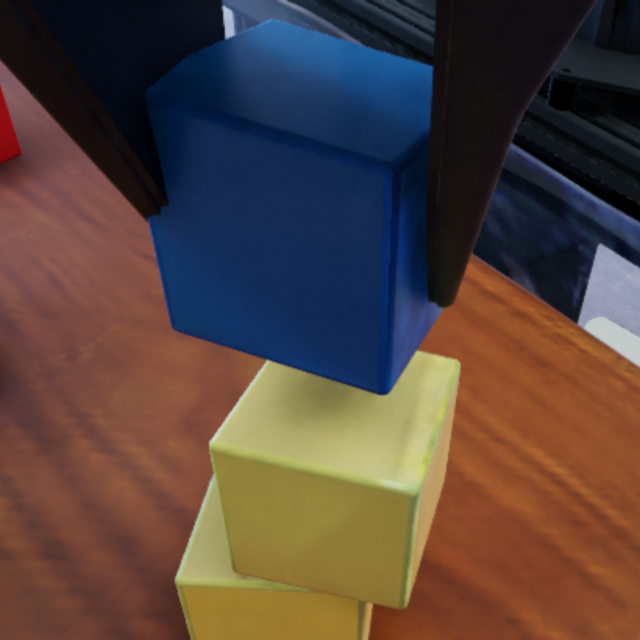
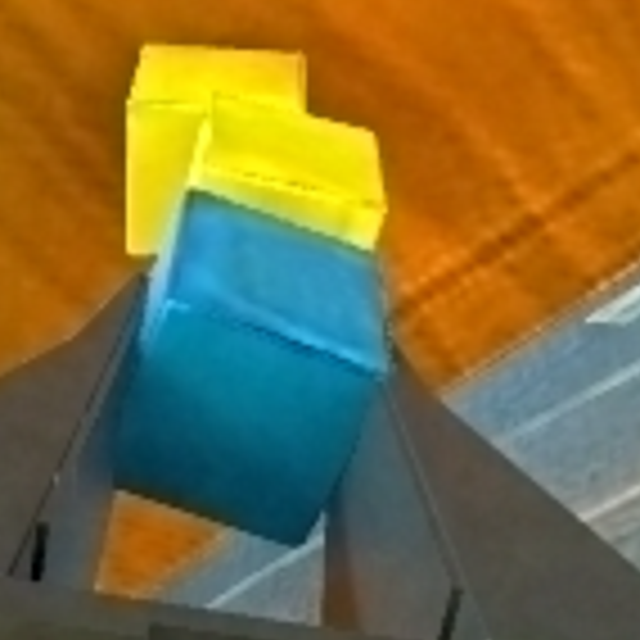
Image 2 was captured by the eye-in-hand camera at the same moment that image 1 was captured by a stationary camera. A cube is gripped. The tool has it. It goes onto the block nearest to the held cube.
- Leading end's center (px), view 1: (331, 305)
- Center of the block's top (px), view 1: (347, 397)
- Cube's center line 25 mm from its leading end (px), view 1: (326, 121)
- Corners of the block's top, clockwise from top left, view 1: (287, 319), (463, 357), (419, 492), (202, 448)
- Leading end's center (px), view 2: (248, 305)
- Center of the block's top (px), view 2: (266, 277)
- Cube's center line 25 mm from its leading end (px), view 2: (239, 410)
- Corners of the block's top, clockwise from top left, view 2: (193, 162), (389, 207), (333, 381), (153, 341)
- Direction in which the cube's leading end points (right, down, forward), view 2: [0.07, -0.54, 0.84]
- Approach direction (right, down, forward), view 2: [0.07, -0.52, 0.85]
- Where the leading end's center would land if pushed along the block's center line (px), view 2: (251, 258)
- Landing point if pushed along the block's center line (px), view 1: (333, 383)

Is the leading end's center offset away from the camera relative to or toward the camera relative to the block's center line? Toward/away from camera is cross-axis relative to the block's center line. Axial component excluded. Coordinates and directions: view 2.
Toward

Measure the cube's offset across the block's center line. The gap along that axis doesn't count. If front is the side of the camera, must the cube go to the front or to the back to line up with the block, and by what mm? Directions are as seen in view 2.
To the back, 3.0 mm.

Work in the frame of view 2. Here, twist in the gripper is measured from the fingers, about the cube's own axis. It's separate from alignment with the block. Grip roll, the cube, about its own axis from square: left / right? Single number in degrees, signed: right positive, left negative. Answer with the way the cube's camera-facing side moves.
12

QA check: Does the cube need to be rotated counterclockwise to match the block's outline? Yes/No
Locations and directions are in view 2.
Yes

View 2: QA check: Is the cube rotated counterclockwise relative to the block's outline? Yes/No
No

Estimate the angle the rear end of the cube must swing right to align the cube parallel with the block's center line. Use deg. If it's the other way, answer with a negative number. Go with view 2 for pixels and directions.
0

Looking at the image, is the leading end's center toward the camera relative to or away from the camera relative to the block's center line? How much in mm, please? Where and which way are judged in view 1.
Away, 3.3 mm
